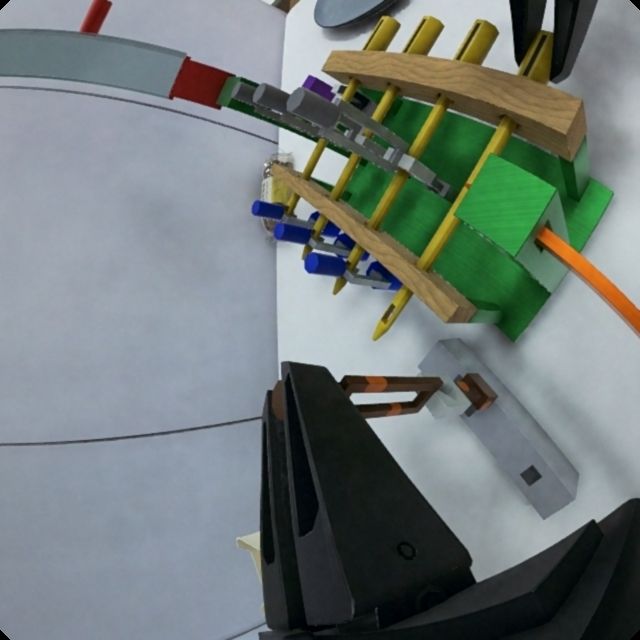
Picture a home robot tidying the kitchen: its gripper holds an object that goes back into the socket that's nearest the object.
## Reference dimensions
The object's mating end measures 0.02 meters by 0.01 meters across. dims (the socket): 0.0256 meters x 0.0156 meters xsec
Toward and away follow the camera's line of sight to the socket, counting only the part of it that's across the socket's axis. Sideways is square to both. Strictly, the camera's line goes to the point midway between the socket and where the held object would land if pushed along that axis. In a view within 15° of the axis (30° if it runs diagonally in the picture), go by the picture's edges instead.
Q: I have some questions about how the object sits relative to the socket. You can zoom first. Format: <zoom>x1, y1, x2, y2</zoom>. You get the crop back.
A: <zoom>410, 320, 550, 460</zoom>
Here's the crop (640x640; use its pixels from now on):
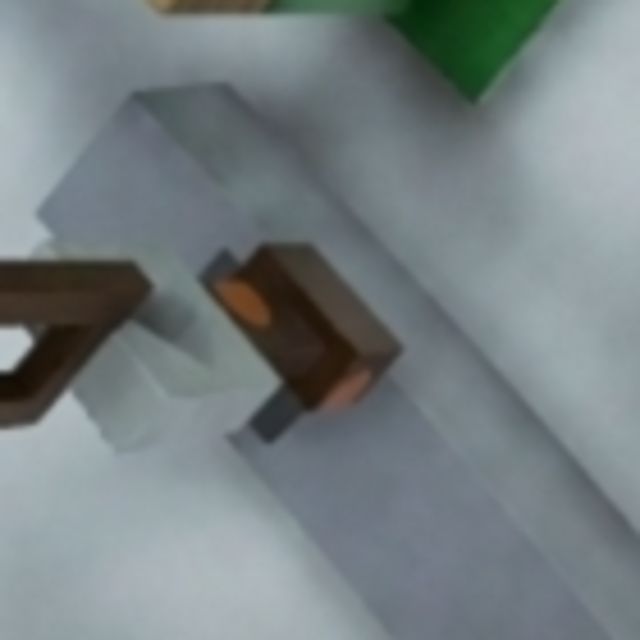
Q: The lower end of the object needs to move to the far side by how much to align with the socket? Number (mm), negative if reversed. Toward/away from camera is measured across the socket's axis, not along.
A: 17.4
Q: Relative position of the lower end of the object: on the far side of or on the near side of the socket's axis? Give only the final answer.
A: near side
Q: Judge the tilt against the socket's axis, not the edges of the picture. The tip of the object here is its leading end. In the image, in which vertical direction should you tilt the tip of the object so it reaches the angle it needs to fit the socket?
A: Up
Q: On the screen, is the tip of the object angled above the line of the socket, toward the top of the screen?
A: No
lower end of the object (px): x=334, y=322
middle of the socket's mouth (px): x=247, y=347
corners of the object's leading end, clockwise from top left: x=311, y=242, x=406, y=348, x=356, y=403, x=265, y=296
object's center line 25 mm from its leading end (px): x=247, y=331
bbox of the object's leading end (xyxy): [265, 242, 406, 403]
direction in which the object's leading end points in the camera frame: [0.82, 0.14, 0.56]
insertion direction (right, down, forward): [0.75, 0.01, 0.67]
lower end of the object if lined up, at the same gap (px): x=221, y=361
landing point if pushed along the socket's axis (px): x=356, y=308
